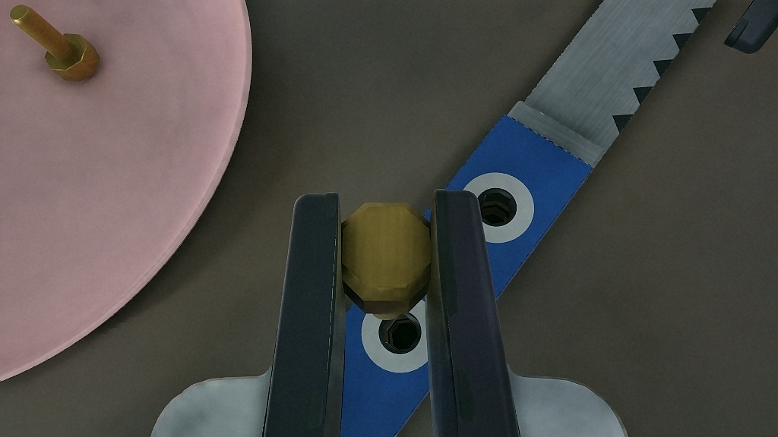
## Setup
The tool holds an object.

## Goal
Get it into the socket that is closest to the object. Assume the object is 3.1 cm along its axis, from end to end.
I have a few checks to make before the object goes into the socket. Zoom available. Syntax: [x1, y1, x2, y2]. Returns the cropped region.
[310, 250, 470, 410]
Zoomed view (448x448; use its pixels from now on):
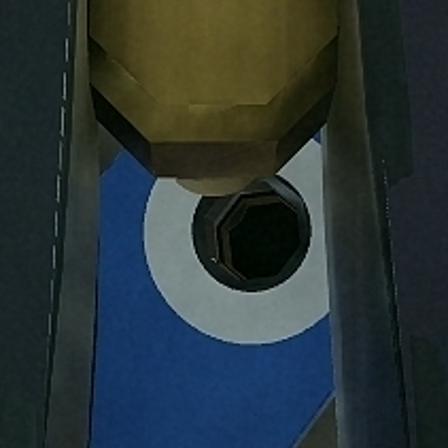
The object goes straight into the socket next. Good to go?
No. Tilt the object's tail end 7° to the left and 8° toward the bottom of the picture, pivoting on its leading end. Shift the object 0.9 mm to the left and 3.0 mm toward the bottom of the picture. Then slide it straight in.
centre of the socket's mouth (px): (250, 229)
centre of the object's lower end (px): (213, 148)
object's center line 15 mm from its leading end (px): (213, 82)
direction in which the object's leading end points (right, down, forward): [0.00, 0.43, 0.90]
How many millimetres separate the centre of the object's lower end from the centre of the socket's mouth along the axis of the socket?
Unclear from nearly end-on: about 25 to 40 mm. A side view would help.
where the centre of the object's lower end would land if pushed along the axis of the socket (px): (259, 197)
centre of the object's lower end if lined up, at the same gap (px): (201, 190)
